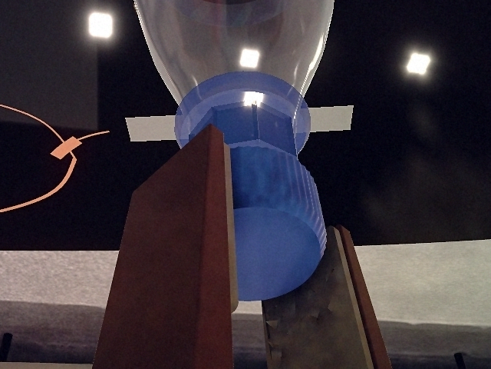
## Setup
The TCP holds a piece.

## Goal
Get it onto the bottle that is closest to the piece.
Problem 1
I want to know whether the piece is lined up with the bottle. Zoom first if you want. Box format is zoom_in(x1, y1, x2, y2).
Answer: zoom_in(140, 40, 390, 290)
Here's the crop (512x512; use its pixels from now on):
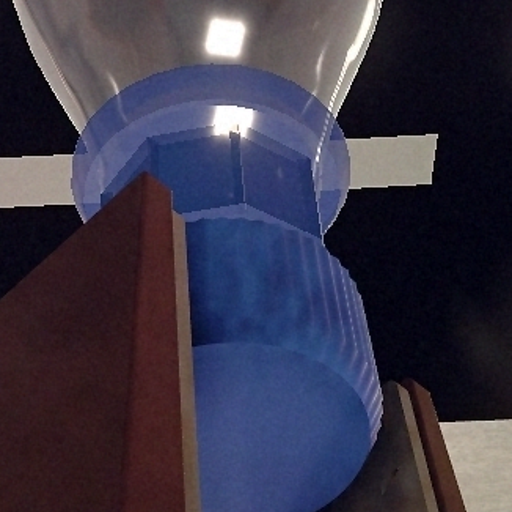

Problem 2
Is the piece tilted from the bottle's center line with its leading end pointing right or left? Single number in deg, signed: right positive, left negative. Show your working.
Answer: Leading end at (220, 332)
10 mm back along its center line: (225, 401)
If it were straight, that would be at (225, 409)
The difference has a component of 0.7 px right
At about 10.06 px/mm, that's 0.7 / 10.06 = 0.1 mm
Its back end leans asin(0.1 / 10) = 1° that way, so its leading end points left
Final answer: -1

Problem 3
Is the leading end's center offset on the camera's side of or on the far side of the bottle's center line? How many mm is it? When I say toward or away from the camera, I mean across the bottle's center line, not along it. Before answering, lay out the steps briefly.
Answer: Leading end at (220, 332), bottle at (217, 288)
Gap along the axis ≈ 3.6 mm
Pushed straight on, it lands at (218, 306)
Its miss has a component of 18.1 px away from the camera
Scale that way ≈ 6.22 px/mm
Offset = 18.1 / 6.22 = 2.9 mm
Final answer: Far side, 2.9 mm

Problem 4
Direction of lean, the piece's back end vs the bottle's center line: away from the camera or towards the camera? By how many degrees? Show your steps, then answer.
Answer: Leading end at (220, 332)
10 mm back along its center line: (225, 401)
If it were straight, that would be at (225, 409)
The difference has a component of 8.0 px towards the camera
At about 5.97 px/mm, that's 8.0 / 5.97 = 1.3 mm
Its back end leans asin(1.3 / 10) = 7° that way, so its leading end points away from the camera
Final answer: Towards, 7°

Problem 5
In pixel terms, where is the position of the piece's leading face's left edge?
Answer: (76, 342)

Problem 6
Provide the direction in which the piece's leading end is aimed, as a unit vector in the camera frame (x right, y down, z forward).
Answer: [-0.05, -0.65, 0.76]

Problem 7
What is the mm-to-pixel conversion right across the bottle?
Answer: 9.5

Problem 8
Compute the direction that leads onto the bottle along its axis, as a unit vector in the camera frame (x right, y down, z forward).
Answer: [-0.05, -0.75, 0.66]
